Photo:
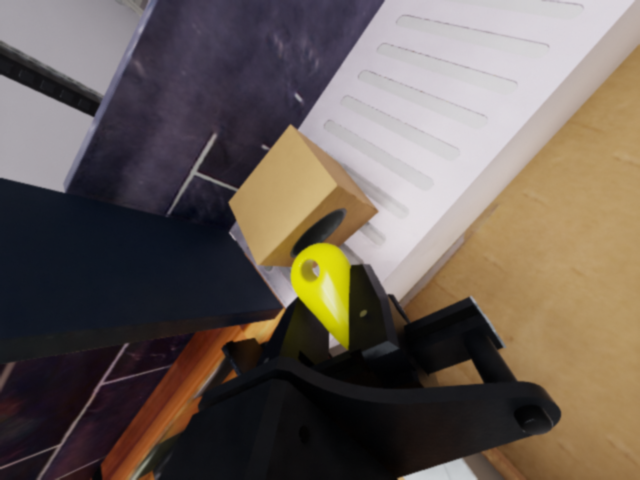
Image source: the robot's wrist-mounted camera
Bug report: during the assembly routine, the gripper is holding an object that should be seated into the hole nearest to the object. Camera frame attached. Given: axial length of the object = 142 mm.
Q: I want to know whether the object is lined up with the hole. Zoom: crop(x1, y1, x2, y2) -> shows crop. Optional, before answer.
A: crop(180, 140, 360, 320)
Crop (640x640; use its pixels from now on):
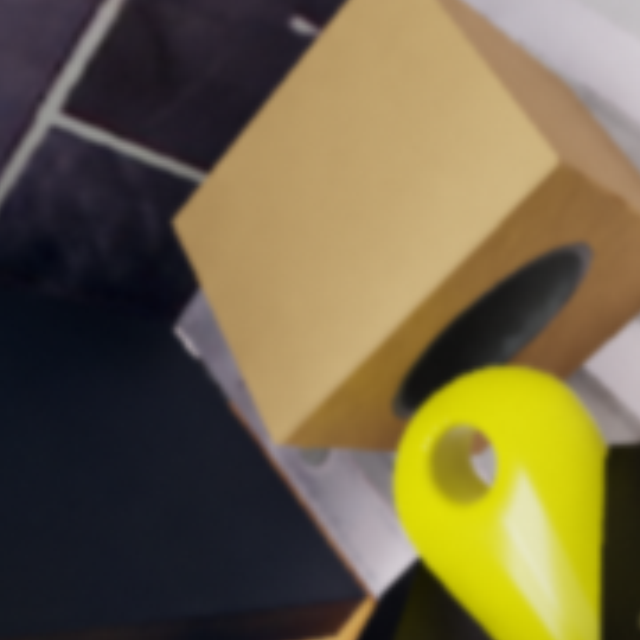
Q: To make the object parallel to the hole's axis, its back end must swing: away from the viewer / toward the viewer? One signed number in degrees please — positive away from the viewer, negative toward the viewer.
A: -11
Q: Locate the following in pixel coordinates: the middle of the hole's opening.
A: (489, 336)
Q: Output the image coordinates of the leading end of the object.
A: (442, 391)
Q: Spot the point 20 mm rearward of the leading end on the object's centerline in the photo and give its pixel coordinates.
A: (518, 512)
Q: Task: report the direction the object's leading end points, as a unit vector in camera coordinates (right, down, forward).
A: [-0.53, -0.81, 0.26]
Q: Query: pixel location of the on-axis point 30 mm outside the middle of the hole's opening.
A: (601, 512)
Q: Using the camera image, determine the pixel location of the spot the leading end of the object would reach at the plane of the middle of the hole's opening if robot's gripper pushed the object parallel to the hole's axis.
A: (430, 371)
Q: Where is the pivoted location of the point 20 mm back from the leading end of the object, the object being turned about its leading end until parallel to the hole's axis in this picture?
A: (511, 510)
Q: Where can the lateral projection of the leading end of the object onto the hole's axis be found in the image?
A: (501, 355)
